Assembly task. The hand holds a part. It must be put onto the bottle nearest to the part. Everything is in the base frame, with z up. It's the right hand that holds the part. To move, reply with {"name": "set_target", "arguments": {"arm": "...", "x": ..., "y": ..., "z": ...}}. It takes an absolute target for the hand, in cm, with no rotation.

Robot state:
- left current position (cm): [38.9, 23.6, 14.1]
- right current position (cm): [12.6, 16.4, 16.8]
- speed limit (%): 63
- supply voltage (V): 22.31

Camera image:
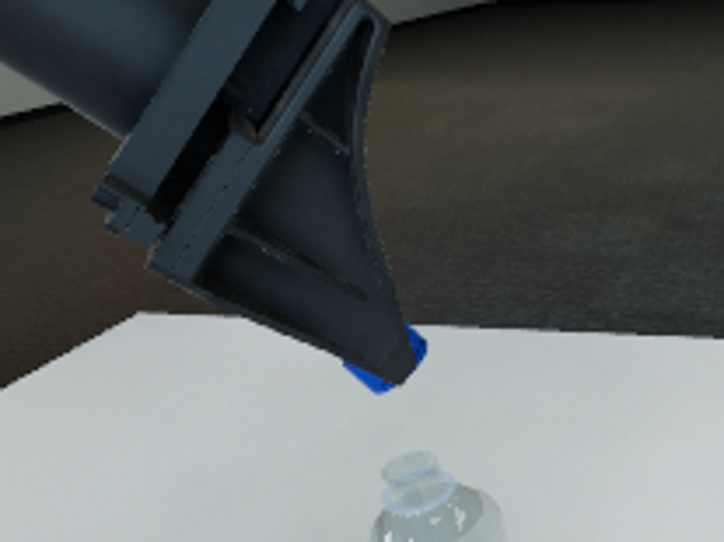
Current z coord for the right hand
16.8
